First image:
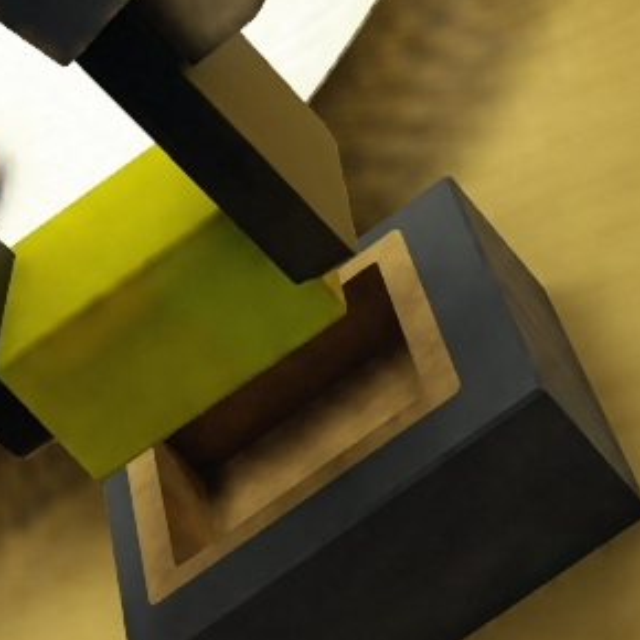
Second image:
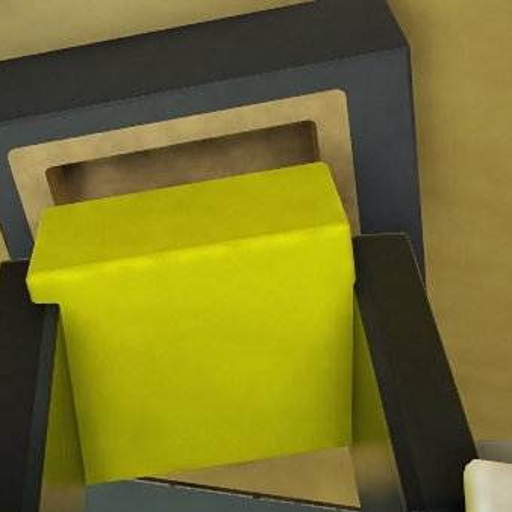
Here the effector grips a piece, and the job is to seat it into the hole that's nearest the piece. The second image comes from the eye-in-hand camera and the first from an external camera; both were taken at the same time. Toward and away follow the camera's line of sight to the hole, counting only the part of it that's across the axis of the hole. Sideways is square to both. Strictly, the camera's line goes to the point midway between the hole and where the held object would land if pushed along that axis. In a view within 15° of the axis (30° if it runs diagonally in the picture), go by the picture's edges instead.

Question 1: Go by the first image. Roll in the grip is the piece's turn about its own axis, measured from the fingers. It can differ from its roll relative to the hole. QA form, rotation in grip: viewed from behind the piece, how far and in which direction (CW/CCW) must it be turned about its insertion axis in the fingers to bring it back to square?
6.0° CW
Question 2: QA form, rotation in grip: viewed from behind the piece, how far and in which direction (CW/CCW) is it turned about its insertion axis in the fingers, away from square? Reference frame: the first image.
6.0° CCW
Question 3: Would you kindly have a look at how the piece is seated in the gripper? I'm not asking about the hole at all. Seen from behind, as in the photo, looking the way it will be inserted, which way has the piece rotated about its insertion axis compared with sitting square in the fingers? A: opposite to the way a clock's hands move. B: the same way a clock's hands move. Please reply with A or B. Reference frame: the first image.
A
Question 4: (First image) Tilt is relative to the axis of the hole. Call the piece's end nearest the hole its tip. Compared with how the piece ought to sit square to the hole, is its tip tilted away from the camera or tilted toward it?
Toward it
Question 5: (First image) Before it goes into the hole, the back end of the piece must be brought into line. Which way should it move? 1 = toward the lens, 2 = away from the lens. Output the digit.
1
